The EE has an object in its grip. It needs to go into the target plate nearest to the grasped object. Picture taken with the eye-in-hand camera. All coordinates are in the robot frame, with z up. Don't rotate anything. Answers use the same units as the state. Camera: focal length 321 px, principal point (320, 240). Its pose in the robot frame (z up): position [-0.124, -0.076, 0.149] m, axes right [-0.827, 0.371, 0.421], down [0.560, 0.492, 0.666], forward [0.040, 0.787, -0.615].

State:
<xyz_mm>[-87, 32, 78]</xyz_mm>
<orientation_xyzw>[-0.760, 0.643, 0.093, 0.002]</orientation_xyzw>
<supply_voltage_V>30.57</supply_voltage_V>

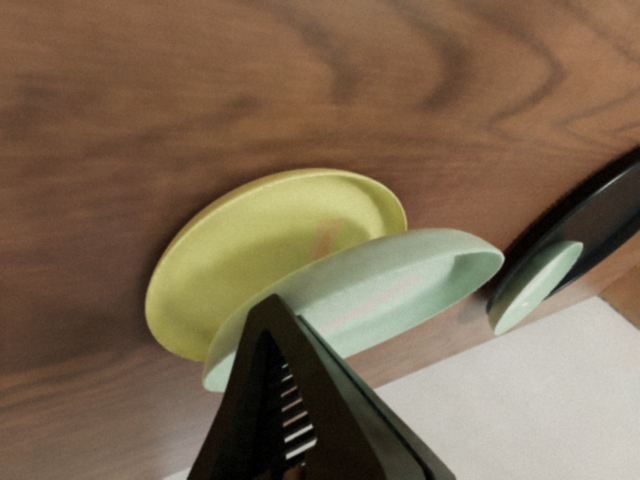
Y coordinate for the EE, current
32 mm

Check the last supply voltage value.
30.57 V

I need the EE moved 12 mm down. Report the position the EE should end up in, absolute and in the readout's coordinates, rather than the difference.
[-87, 32, 66]
